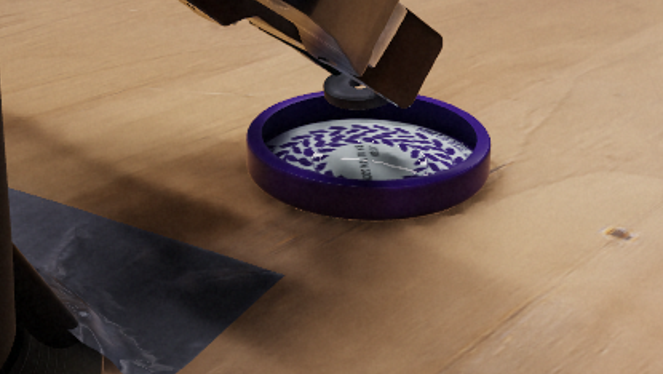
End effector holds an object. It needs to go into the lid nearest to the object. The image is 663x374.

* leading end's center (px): (363, 91)
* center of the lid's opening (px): (371, 134)
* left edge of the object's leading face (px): (323, 94)
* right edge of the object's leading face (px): (402, 88)
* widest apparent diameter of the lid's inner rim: 215 px
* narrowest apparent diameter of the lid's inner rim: 88 px
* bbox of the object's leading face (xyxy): [324, 73, 401, 110]
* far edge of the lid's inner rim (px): (372, 93)
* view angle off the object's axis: 63°
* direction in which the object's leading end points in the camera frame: [0.01, 0.83, 0.55]
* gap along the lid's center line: 14.0 mm
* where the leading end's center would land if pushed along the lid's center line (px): (361, 139)
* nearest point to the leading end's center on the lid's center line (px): (372, 86)

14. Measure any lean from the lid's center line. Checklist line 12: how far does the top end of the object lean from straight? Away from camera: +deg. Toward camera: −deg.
-5°

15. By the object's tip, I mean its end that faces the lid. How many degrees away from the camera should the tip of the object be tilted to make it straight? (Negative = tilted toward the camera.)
-5°

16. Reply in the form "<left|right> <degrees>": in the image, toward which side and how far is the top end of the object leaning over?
left 8

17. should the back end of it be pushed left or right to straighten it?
right

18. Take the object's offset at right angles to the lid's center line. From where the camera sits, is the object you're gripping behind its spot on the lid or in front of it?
In front
